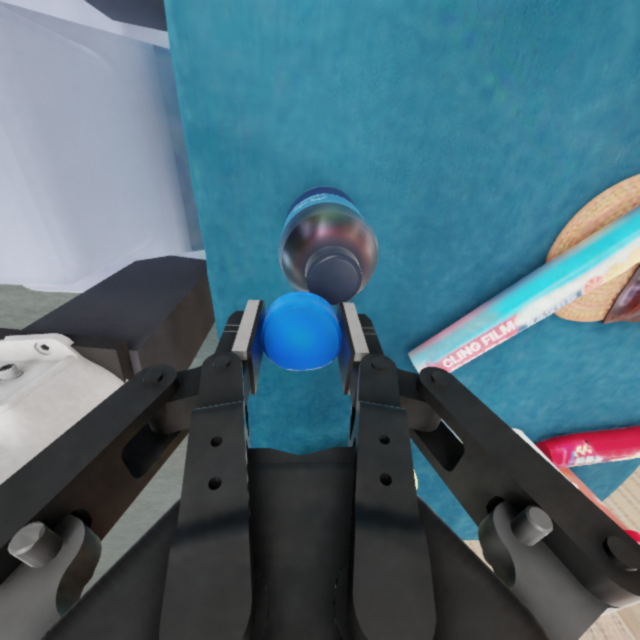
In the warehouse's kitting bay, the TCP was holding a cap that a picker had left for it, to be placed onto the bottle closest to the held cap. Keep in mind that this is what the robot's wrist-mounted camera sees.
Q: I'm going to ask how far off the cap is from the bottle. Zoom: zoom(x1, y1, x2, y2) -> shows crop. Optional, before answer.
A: zoom(170, 180, 380, 390)
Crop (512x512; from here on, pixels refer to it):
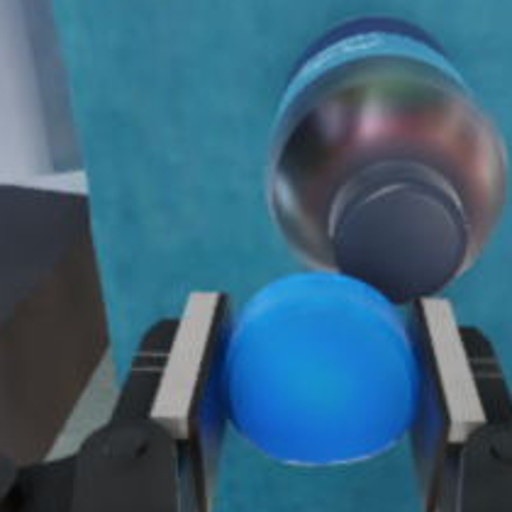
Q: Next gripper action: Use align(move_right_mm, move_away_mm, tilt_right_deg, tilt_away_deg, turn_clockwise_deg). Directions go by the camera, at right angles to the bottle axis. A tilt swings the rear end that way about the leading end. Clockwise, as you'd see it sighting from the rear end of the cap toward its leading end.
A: align(17.5, -13.7, -2, 8, 0)
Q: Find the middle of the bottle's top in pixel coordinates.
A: (401, 248)
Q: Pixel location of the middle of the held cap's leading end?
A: (320, 358)
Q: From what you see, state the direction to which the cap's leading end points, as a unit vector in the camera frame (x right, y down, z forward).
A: [-0.06, -0.38, 0.92]
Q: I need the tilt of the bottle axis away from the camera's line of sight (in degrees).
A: 23.1
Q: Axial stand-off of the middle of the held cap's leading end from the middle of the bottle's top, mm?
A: 17.5 mm
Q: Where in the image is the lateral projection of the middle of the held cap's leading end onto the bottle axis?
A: (409, 286)
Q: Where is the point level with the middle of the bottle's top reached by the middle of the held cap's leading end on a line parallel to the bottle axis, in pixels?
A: (321, 314)
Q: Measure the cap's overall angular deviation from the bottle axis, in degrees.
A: 8.2
